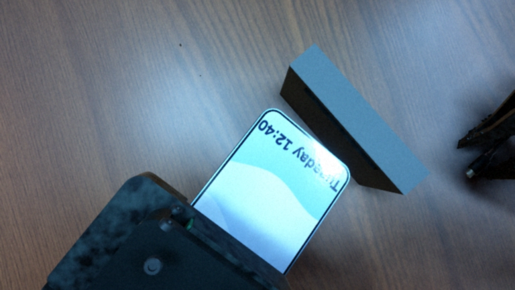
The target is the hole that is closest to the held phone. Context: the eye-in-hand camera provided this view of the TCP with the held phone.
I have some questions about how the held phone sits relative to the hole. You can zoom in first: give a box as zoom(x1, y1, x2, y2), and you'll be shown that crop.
zoom(180, 0, 430, 250)
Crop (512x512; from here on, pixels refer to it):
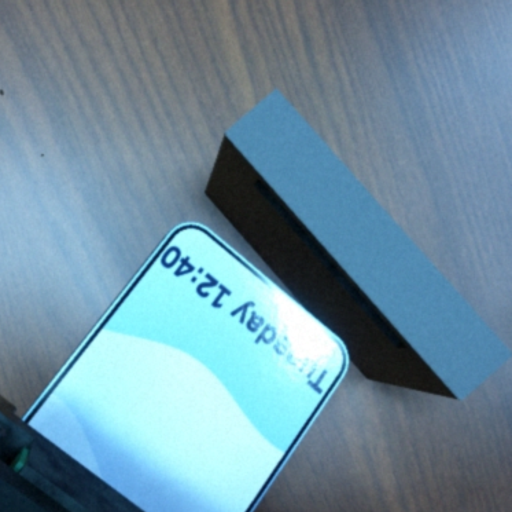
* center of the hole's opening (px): (328, 264)
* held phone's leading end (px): (270, 284)
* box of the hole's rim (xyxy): [253, 177, 408, 348]
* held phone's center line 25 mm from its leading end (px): (227, 343)
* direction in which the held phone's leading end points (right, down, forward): [0.60, -0.78, 0.19]
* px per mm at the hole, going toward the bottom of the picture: 2.9
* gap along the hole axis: 22 mm
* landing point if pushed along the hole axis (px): (319, 242)
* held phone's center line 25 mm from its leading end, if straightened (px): (214, 333)
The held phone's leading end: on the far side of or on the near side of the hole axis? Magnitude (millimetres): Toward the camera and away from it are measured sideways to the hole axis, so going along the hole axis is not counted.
9 mm to the near side
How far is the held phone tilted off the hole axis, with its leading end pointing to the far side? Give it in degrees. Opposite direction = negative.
+7
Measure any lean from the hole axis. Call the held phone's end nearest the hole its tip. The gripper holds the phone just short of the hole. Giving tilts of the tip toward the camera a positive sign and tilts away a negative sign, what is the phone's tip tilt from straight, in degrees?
-7°
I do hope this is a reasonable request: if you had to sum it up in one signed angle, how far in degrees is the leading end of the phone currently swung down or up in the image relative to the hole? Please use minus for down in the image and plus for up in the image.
+12°
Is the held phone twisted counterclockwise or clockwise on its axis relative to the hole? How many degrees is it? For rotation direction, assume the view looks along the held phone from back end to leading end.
8 degrees clockwise
